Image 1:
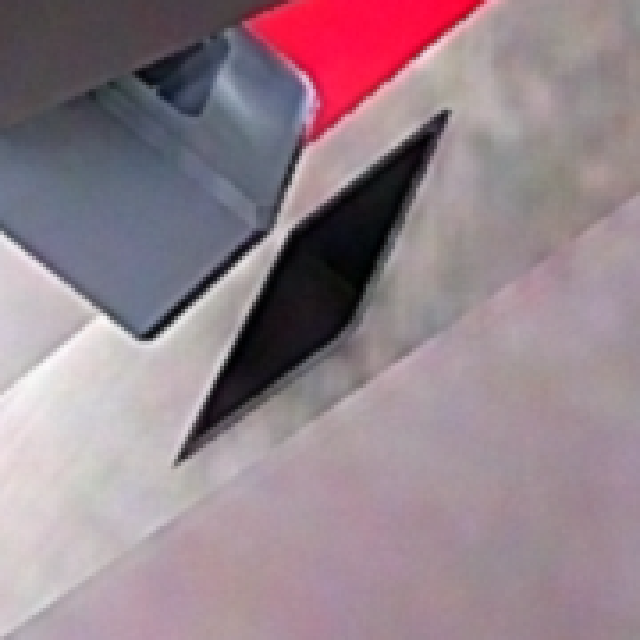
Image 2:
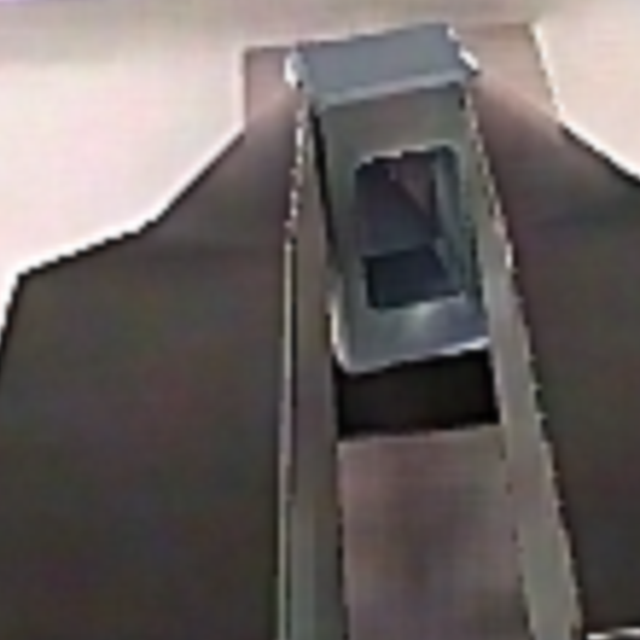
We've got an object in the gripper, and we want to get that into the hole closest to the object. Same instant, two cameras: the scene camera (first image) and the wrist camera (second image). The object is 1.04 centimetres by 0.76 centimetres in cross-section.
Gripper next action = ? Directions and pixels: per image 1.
Twist the object 9° clockwise, as seen from its back end. Then guide it straight in.
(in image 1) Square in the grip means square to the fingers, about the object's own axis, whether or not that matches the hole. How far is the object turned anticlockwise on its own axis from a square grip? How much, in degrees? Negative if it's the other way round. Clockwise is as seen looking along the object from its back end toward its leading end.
11
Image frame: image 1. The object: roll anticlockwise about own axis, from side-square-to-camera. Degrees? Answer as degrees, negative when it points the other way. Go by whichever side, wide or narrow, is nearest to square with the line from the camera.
-34
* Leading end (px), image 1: [243, 214]
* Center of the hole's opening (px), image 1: [318, 278]
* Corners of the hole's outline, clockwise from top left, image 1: [293, 235], [438, 122], [348, 329], [191, 443]
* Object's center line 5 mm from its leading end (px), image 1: [144, 133]
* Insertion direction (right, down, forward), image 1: [0.73, 0.66, 0.18]
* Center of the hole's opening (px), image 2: [411, 382]
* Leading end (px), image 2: [410, 332]
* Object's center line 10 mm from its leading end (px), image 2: [396, 198]
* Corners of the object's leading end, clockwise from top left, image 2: [321, 318], [471, 286], [503, 346], [345, 380]
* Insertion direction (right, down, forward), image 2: [0.07, 0.85, 0.52]
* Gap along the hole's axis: 3.9 mm
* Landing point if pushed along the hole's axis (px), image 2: [414, 380]
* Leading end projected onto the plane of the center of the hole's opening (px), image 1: [317, 277]
